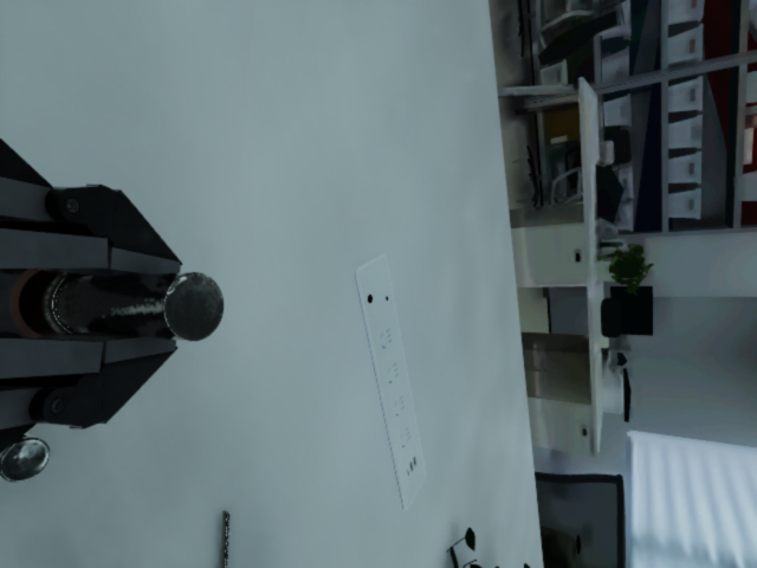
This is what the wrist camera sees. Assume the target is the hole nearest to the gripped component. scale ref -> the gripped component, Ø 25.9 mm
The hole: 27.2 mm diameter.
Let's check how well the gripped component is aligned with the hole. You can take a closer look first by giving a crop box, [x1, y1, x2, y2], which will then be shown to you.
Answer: [0, 190, 250, 440]
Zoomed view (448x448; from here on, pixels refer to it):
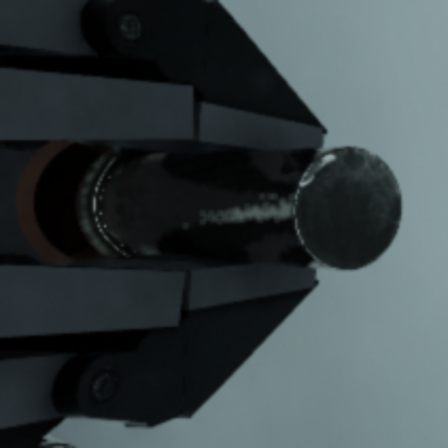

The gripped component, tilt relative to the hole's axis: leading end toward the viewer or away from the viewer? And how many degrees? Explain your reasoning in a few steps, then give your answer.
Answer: If it were straight, the gripped component would be seen about 24° from end-on
It's seen about 24° from end-on
Its back end leans 24 - 24 = 0°
Answer: 0 degrees

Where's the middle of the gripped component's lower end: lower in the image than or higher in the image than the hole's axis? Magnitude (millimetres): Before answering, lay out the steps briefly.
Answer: Leading end at (149, 202), hole at (115, 200)
Gap along the axis ≈ 9.1 mm
Pushed straight in, it lands at (127, 202)
Its miss has a component of 1.8 px toward the bottom of the picture
Scale that way ≈ 4.84 px/mm
Offset = 1.8 / 4.84 = 0.4 mm
Answer: 0.4 mm lower

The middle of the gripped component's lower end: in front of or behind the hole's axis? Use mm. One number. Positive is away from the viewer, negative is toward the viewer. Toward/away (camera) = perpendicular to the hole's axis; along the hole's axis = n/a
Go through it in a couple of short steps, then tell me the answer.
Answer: Leading end at (149, 202), hole at (115, 200)
Gap along the axis ≈ 9.1 mm
Pushed straight in, it lands at (127, 202)
Its miss has a component of 12.0 px away from the viewer
Scale that way ≈ 5.53 px/mm
Offset = 12.0 / 5.53 = 2.2 mm
Answer: 2.2

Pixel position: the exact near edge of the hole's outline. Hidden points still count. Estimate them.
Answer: (33, 198)

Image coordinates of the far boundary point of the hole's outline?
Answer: (186, 201)

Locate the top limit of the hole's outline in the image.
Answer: (120, 134)

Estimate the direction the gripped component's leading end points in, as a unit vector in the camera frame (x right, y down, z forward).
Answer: [-0.86, 0.01, 0.51]

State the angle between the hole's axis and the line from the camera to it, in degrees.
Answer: 22

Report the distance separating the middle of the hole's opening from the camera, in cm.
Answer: 19.5 cm

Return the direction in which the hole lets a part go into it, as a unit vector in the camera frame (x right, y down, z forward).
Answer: [-0.85, 0.01, 0.52]

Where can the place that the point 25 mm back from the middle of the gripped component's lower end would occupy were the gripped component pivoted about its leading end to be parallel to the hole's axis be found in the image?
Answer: (215, 204)
